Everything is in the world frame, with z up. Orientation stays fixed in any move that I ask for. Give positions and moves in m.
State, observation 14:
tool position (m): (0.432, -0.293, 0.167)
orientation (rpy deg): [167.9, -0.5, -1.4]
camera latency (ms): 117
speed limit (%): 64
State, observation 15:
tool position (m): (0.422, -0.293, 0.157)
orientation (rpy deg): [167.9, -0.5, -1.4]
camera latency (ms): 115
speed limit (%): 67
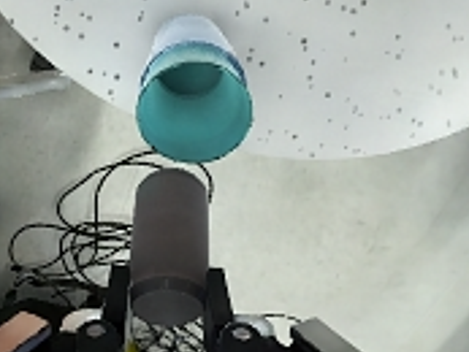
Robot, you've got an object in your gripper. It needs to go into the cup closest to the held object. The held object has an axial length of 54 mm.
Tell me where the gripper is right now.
(0.422, -0.293, 0.157)
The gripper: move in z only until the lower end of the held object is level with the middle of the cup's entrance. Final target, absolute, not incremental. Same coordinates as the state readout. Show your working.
Now at (0.422, -0.293, 0.157)
Move by (0.000, 0.000, -0.027)
x: 0.422 + 0.000 = 0.422
y: -0.293 + 0.000 = -0.293
z: 0.157 - 0.027 = 0.130
Final answer: (0.422, -0.293, 0.130)
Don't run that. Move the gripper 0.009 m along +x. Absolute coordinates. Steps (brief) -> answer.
Now at (0.422, -0.293, 0.157)
Move by (0.009, 0.000, 0.000)
x: 0.422 + 0.009 = 0.431
y: -0.293 + 0.000 = -0.293
z: 0.157 + 0.000 = 0.157
Final answer: (0.431, -0.293, 0.157)
